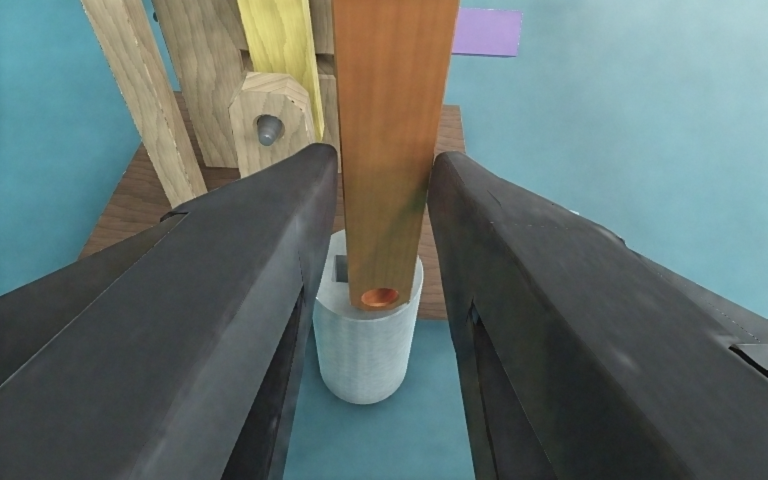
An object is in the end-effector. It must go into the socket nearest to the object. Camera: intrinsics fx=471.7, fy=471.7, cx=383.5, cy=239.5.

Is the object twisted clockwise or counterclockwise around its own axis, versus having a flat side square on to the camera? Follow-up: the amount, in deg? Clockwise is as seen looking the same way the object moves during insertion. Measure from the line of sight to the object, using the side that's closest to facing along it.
counterclockwise, 7 degrees
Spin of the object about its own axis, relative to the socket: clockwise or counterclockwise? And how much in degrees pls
counterclockwise, 7 degrees
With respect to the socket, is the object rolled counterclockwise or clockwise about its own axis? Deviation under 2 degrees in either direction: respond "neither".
counterclockwise
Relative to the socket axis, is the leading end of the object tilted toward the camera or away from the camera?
away
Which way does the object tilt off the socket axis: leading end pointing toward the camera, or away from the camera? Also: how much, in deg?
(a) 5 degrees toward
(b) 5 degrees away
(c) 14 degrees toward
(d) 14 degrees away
b
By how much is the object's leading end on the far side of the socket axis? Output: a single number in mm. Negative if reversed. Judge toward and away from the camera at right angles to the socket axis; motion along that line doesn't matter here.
-9.2
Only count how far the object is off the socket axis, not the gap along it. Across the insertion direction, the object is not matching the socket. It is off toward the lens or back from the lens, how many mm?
Toward the lens, 9.2 mm.
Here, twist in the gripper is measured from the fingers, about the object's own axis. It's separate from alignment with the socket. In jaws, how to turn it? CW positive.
+7°
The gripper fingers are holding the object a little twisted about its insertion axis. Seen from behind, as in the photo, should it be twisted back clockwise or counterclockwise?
Clockwise
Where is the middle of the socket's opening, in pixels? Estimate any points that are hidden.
(365,269)
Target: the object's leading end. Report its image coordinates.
(378,300)
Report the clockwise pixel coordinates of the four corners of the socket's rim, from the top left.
(334,254), (398,257), (397,285), (331,281)
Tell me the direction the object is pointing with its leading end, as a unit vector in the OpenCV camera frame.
[-0.03, 0.57, 0.82]
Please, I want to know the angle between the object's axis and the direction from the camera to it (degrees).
27 degrees
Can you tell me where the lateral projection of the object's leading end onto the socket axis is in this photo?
(365,268)
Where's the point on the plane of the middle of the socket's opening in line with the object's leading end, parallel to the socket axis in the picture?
(378,301)
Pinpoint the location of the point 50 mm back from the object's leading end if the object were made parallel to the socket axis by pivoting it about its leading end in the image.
(389,132)
